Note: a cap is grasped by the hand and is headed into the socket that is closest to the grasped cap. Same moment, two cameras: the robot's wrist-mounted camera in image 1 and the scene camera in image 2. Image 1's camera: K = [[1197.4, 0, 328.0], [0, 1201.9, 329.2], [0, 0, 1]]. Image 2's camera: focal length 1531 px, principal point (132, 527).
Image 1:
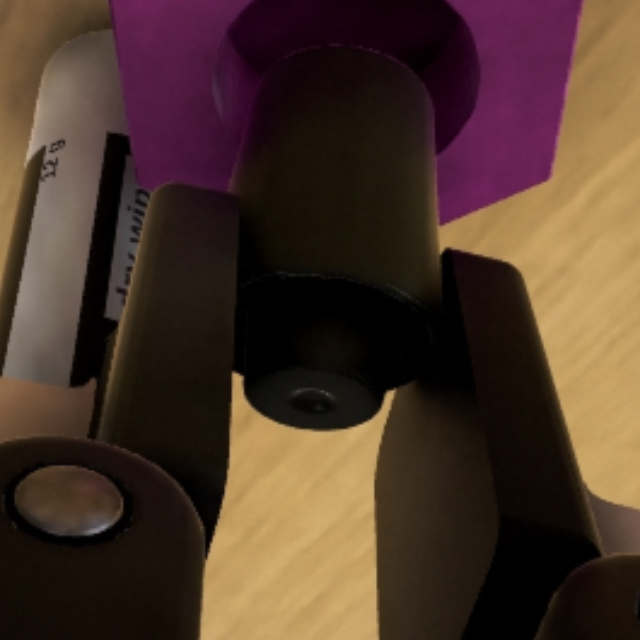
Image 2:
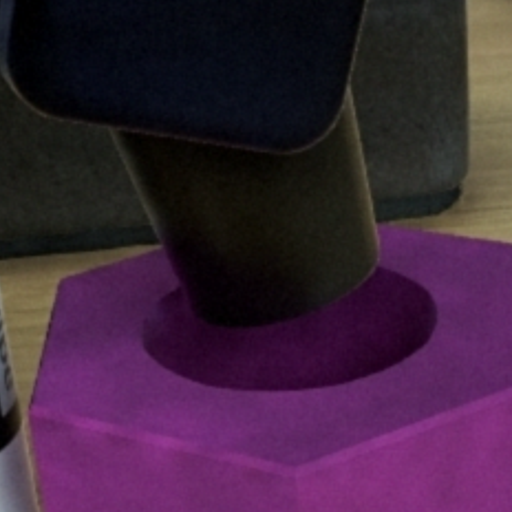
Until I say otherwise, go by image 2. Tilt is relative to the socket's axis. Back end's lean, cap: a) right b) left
b
